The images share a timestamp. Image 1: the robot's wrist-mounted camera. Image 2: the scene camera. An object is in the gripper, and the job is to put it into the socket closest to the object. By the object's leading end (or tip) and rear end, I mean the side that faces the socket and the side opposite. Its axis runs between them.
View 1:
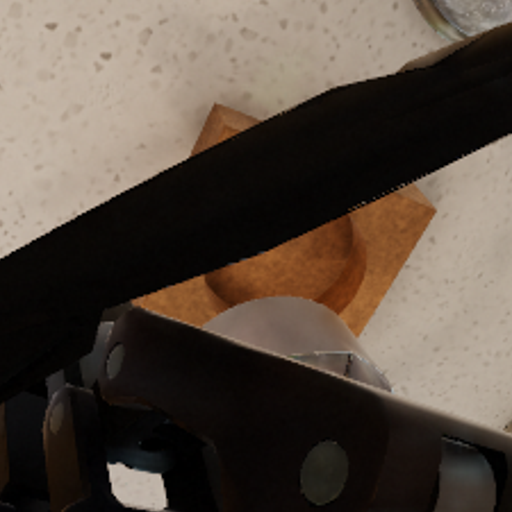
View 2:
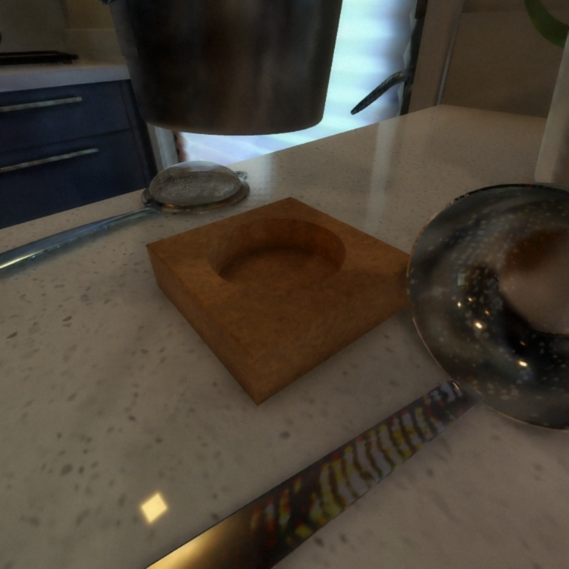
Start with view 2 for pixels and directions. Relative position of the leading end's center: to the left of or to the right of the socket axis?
Left

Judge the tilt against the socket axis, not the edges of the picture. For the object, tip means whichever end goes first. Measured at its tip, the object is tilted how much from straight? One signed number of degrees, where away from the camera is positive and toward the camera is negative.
-2°

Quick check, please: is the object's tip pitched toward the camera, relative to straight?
Yes

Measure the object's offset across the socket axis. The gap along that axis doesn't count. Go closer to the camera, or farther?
Farther.

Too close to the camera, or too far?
Too close.

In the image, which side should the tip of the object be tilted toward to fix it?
Right

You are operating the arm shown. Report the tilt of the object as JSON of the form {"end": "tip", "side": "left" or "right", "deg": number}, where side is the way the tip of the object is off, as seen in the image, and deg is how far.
{"end": "tip", "side": "left", "deg": 3}
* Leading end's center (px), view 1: (264, 371)
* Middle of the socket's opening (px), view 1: (286, 271)
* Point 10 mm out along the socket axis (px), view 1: (293, 287)
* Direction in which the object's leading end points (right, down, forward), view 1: [-0.23, -0.58, 0.78]
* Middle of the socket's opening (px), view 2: (276, 249)
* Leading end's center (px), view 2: (234, 117)
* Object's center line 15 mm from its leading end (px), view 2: (231, 55)
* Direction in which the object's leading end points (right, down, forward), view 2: [-0.03, 0.82, 0.57]
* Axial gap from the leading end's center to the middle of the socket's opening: 53.9 mm
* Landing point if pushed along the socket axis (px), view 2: (248, 270)
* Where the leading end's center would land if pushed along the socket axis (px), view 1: (232, 269)

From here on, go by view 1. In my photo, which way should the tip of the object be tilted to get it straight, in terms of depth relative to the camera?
Away from the camera

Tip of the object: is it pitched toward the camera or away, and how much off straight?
Toward, 2°
